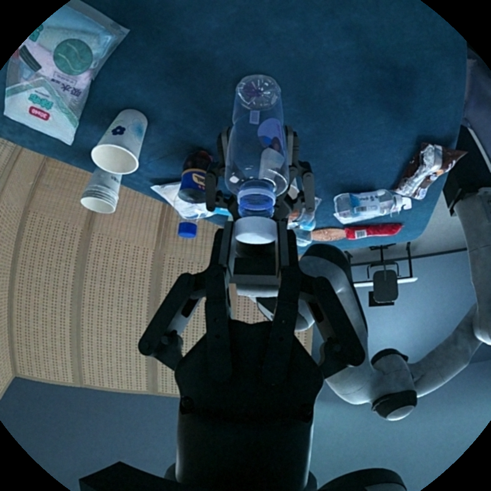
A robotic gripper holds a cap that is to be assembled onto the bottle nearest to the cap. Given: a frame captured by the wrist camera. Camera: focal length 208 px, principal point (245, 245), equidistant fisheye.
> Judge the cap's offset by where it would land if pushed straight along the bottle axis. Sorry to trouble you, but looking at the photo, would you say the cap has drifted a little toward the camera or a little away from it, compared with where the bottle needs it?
toward
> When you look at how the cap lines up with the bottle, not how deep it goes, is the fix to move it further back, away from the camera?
Yes
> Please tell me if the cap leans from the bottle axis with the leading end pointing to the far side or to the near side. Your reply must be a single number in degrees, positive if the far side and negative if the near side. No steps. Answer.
-1
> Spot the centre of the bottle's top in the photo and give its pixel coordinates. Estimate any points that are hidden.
(256, 214)
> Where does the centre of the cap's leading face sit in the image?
(255, 224)
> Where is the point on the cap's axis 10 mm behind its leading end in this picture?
(255, 236)
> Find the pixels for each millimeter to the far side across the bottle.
0.5
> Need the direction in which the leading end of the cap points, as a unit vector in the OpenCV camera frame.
[0.05, -0.97, 0.24]
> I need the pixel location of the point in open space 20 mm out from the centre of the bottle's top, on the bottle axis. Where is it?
(255, 238)
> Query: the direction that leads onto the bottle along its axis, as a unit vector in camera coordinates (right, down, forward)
[0.04, -0.97, 0.26]
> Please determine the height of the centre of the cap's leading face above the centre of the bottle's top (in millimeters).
10.6 mm
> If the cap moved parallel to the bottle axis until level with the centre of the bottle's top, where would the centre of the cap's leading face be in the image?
(256, 211)
